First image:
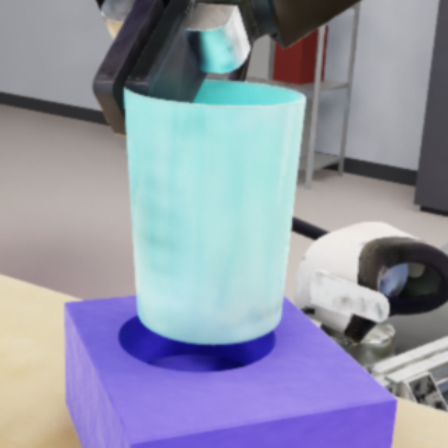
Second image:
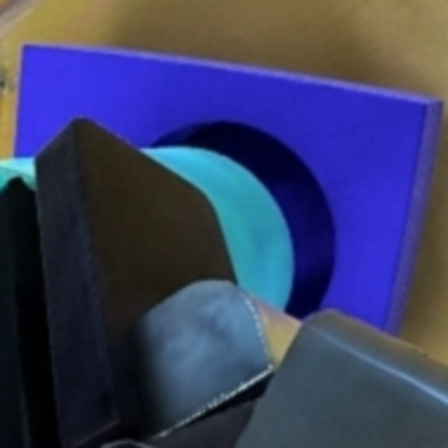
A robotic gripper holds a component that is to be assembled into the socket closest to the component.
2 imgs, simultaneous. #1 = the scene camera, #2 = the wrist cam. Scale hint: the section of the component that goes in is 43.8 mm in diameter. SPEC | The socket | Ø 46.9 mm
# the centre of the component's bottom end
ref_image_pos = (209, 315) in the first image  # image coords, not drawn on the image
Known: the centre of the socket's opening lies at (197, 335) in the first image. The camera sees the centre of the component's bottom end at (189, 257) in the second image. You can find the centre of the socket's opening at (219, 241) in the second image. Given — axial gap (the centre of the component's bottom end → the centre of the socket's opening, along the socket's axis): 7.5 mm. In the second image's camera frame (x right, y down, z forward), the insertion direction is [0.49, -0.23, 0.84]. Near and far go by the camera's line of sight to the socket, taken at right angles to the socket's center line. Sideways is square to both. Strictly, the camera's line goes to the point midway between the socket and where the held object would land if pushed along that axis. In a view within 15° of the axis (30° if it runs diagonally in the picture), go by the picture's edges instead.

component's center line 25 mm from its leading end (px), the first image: (213, 234)
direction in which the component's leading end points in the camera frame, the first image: [-0.07, 0.95, 0.32]
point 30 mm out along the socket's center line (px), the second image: (152, 276)
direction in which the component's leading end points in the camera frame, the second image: [0.49, -0.23, 0.84]
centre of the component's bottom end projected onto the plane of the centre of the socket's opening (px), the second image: (204, 249)
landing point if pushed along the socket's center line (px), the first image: (208, 338)

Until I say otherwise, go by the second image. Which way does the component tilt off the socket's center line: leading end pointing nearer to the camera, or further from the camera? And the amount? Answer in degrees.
0 degrees

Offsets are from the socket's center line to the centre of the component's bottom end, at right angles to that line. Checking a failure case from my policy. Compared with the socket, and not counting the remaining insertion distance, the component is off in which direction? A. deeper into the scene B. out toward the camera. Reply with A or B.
A
